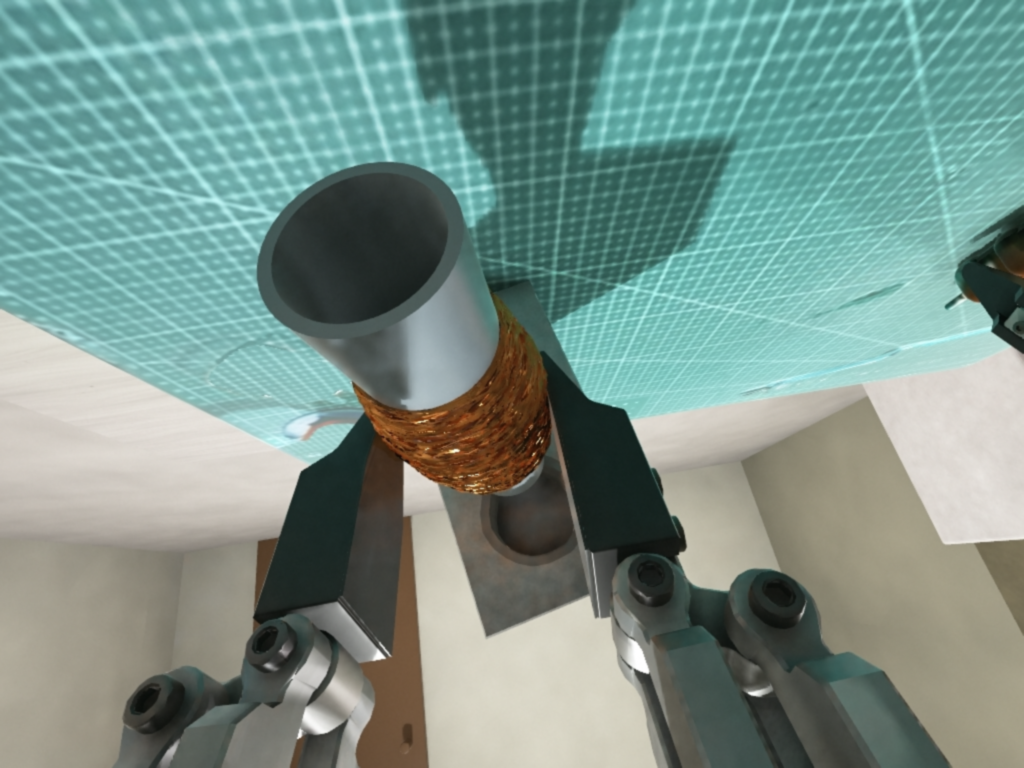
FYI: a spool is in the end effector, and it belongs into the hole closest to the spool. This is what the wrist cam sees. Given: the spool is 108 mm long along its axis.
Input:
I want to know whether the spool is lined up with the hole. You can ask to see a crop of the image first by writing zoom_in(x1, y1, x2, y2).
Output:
zoom_in(380, 290, 740, 650)
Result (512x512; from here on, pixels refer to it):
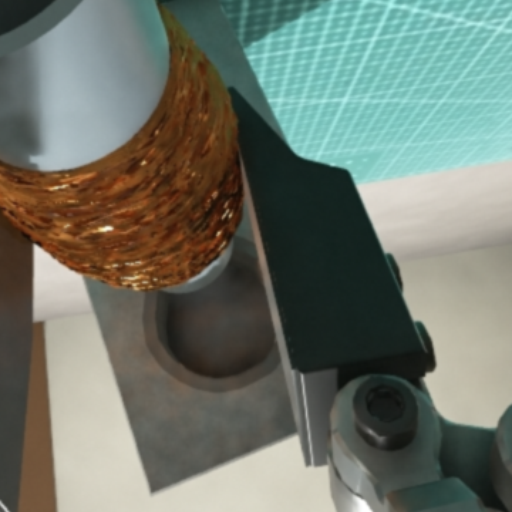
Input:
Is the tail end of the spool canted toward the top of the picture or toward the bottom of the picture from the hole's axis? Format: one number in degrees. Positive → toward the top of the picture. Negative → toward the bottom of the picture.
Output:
0
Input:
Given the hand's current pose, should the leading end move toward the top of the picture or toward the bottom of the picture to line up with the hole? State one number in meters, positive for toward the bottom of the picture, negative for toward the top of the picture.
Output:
0.0154
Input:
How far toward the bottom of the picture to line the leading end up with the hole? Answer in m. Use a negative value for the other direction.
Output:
0.0154
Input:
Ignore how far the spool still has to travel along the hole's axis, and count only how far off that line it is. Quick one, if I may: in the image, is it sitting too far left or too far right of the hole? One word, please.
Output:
left
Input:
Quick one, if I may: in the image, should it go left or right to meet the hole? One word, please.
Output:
right
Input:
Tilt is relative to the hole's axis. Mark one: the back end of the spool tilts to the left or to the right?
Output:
left
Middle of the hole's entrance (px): x=217, y=310
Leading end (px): x=180, y=239
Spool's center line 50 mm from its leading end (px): x=132, y=168
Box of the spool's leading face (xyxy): [128, 188, 233, 293]
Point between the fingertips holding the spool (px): x=128, y=118
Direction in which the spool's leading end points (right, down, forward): [0.14, 0.38, 0.91]
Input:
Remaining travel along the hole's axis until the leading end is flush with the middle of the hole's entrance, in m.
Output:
Hard to tell from nearly end-on: roughly 0.0000 to 0.0110 m. A side view would settle it.
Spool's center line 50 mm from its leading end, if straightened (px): x=152, y=166
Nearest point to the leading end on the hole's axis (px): x=216, y=306
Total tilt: 4°
